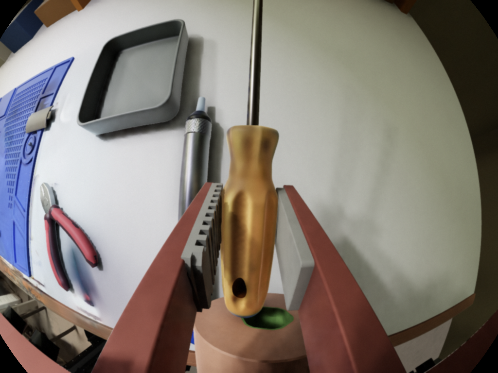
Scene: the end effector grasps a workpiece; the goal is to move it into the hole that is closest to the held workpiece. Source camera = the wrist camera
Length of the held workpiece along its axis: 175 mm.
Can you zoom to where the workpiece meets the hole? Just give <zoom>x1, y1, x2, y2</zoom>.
<zoom>110, 130, 350, 370</zoom>
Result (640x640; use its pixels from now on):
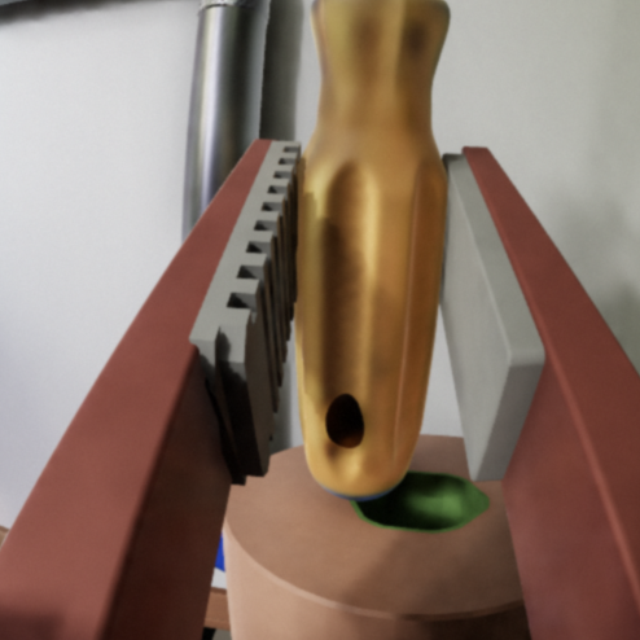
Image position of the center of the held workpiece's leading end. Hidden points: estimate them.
[357, 479]
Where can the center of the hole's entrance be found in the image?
[417, 498]
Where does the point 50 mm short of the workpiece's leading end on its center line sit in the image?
[370, 197]
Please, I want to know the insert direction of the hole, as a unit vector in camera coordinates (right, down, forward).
[-0.03, 0.99, -0.16]
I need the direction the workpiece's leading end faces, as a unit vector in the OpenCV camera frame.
[-0.05, 0.99, 0.13]
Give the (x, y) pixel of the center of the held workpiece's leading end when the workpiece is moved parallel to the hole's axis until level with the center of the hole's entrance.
[356, 489]
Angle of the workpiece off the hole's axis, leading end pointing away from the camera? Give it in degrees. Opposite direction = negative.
17
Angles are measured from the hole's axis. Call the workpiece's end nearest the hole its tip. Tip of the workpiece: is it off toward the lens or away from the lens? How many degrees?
Away from the lens, 17°
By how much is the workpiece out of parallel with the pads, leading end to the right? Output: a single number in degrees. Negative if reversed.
-1
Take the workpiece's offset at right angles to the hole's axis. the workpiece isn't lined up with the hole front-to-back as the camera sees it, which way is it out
back, away from the camera
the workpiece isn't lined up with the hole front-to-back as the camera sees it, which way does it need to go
forward, toward the camera
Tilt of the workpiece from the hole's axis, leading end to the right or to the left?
Left
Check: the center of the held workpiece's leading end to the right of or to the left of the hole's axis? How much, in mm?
Left, 10 mm
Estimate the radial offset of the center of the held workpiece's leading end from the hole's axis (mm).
11 mm
